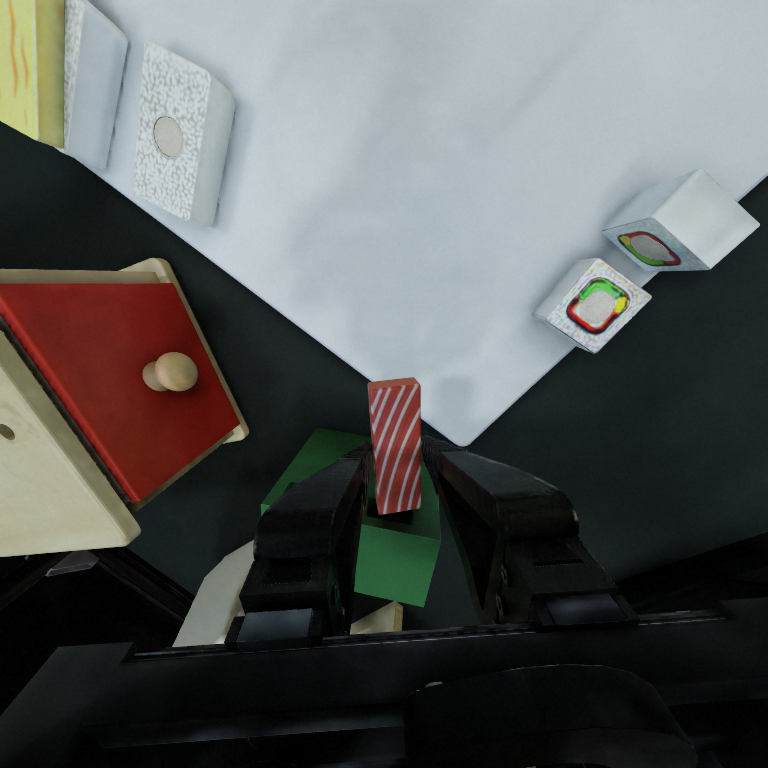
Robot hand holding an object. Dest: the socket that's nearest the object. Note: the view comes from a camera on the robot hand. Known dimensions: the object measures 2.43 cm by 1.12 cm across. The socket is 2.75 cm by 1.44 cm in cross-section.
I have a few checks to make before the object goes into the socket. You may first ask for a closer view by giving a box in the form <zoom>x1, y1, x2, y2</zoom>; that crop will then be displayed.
<zoom>300, 310, 530, 540</zoom>
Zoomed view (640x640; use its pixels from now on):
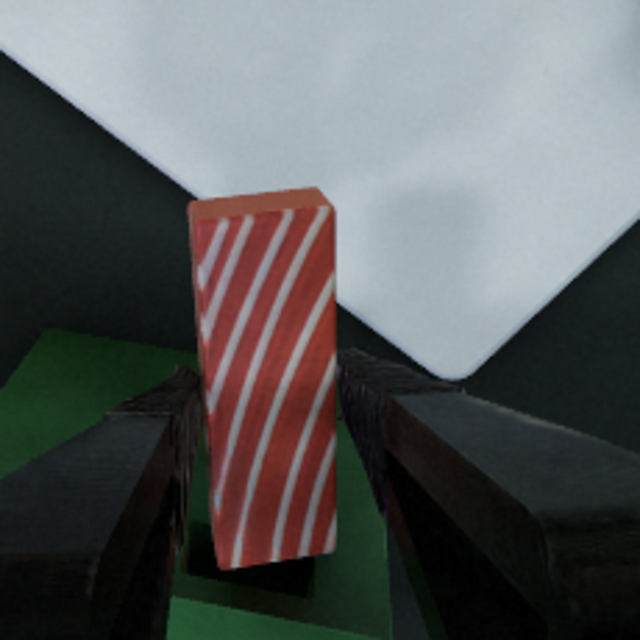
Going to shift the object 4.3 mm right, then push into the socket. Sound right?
Not yet. That move goes the wrong way. Tilt the object's back end 9.5 deg right, pivoting on its leading end. Turn it 16.9 deg clockwise, as seen from its back end. Shift the object 4.3 mm left. Then push it straight in.
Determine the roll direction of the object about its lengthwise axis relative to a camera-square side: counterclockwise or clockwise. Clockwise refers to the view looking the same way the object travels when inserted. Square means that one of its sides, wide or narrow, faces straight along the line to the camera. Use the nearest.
Counterclockwise
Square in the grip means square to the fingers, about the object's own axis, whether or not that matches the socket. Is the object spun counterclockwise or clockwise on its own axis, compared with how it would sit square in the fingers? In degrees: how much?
Counterclockwise, 7.9 deg
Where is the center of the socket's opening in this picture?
(249, 557)
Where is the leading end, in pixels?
(273, 542)
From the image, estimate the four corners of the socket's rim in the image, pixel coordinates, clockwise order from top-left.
(191, 519), (316, 544), (313, 599), (178, 572)
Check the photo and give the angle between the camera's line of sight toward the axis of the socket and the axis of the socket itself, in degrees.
44.0 deg
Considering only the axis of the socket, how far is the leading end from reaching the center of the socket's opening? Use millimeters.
4.9 mm
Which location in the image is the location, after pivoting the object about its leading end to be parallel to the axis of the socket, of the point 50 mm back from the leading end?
(309, 334)
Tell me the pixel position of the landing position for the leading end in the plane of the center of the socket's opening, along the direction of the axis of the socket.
(269, 560)
